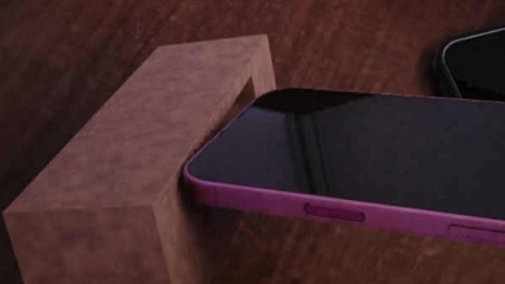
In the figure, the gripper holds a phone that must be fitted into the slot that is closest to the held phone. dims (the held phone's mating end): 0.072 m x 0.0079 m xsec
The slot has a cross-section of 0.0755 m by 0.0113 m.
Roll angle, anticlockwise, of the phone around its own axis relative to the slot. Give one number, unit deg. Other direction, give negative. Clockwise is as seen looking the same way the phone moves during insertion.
2
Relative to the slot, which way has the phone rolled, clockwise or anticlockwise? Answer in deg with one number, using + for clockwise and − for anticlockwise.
-2
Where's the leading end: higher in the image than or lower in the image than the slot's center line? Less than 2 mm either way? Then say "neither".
lower
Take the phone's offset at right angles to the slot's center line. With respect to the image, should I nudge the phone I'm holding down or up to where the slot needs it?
up
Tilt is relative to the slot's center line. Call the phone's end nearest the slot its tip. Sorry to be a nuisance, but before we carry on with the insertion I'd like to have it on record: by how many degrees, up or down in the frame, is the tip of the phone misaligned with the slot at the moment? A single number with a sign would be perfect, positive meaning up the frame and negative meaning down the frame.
+9°
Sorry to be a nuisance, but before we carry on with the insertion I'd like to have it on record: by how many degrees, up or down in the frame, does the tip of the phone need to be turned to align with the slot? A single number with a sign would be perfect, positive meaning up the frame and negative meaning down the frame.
-9°
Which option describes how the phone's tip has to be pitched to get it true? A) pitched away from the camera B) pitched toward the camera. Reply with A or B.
B
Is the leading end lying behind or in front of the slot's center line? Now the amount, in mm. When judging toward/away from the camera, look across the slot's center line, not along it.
in front, 28.2 mm
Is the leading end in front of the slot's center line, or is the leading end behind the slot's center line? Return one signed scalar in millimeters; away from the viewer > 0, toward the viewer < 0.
-28.2
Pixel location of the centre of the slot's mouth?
(230, 126)
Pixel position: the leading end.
(223, 137)
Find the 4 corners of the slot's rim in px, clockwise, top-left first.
(251, 74), (256, 102), (205, 189), (198, 157)
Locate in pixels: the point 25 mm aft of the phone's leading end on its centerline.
(294, 145)
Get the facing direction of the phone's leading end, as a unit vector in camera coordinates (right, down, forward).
[-0.86, -0.11, 0.50]
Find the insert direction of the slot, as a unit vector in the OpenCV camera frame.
[-0.94, 0.06, 0.34]
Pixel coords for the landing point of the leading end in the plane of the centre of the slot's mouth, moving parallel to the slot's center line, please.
(206, 138)
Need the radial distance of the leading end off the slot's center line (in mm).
28.4 mm
